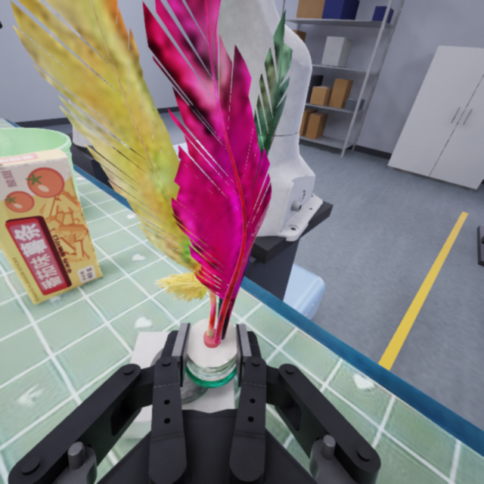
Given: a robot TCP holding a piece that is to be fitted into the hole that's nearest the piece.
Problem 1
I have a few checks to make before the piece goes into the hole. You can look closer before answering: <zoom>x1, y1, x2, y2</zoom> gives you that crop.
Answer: <zoom>70, 200, 330, 460</zoom>
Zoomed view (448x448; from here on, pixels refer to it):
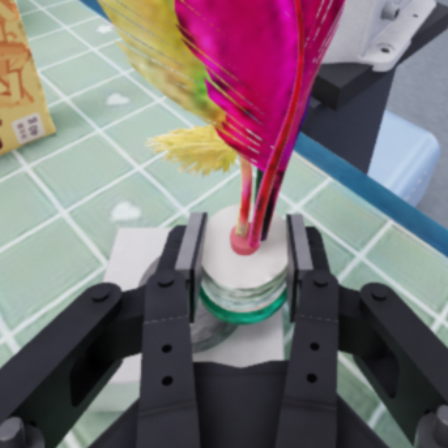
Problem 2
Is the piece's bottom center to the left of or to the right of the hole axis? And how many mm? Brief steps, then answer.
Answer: Bottom at [245, 274], hole at [194, 291]
Gap along the axis ≈ 17.1 mm
Pushed straight in, it lands at [244, 294]
Its miss has a component of 50.8 px right
Scale that way ≈ 2.25 px/mm
Offset = 50.8 / 2.25 = 22.6 mm
Final answer: right, 22.6 mm
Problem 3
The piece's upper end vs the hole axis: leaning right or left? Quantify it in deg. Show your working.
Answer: Bottom at [245, 274]
50 mm back along its center line: [245, 203]
If it were straight, that would be at [248, 202]
The difference has a component of 2.9 px left
At about 2.75 px/mm, that's 2.9 / 2.75 = 1.1 mm
Its upper end leans asin(1.1 / 50) = 1° that way, so its bottom points right
Final answer: left, 1 degree
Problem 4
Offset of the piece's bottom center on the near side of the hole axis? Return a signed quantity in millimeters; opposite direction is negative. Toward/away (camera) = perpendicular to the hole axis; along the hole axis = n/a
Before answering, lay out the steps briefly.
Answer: Bottom at [245, 274], hole at [194, 291]
Gap along the axis ≈ 17.1 mm
Pushed straight in, it lands at [244, 294]
Its miss has a component of 9.0 px to the near side
Scale that way ≈ 2.17 px/mm
Offset = 9.0 / 2.17 = 4.1 mm
Final answer: 4.1
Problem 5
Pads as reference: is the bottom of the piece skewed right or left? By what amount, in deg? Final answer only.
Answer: right, 2 degrees
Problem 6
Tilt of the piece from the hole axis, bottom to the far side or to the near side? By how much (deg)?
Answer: far side, 1 degree
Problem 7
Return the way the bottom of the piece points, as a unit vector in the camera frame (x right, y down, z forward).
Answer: [-0.07, 0.80, 0.60]
